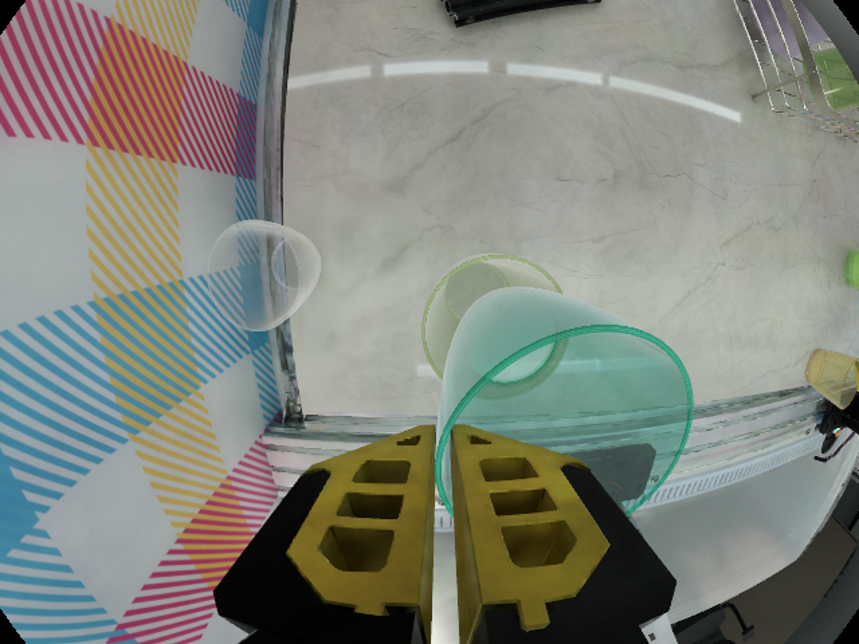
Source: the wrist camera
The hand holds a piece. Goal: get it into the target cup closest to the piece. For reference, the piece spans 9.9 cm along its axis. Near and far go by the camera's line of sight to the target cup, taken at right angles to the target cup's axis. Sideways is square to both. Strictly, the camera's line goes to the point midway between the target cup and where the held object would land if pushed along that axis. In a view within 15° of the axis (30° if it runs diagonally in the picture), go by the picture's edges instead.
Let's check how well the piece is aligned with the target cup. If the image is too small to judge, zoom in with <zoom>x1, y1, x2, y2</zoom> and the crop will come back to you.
<zoom>330, 200, 630, 500</zoom>
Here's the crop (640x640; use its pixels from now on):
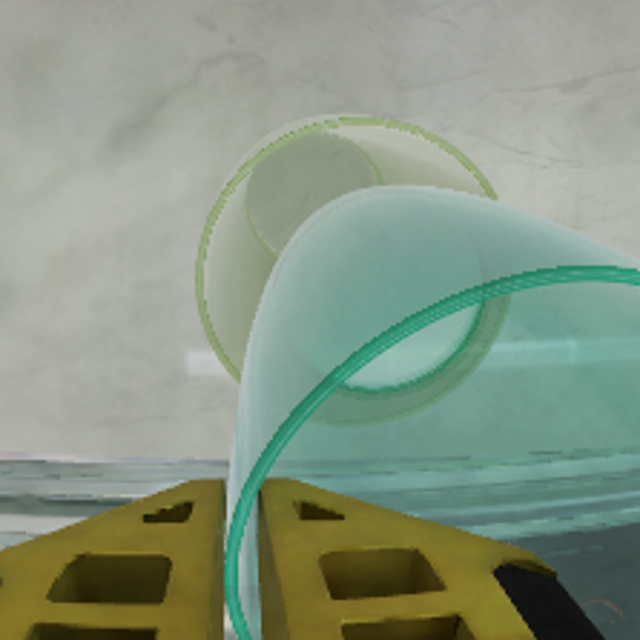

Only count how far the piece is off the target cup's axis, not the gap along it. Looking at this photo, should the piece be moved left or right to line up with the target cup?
It should be moved left.

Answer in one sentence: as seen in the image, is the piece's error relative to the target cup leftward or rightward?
Its error is rightward.

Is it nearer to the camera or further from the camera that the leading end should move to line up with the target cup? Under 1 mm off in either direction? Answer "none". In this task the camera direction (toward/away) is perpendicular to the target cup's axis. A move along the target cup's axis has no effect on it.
Nearer

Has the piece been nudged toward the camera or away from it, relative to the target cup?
Away from it

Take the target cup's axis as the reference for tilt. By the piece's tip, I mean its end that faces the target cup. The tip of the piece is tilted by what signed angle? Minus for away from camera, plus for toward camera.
+3°

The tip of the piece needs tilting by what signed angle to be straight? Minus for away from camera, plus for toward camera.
-3°
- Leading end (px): (381, 291)
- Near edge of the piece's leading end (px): (328, 200)
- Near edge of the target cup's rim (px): (279, 147)
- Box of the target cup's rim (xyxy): [203, 124, 507, 421]
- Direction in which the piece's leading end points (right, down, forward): [0.01, -0.30, 0.95]
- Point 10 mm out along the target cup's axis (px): (367, 294)
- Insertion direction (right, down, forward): [0.03, -0.25, 0.97]
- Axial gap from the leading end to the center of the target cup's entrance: 3 mm
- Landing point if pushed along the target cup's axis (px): (379, 288)
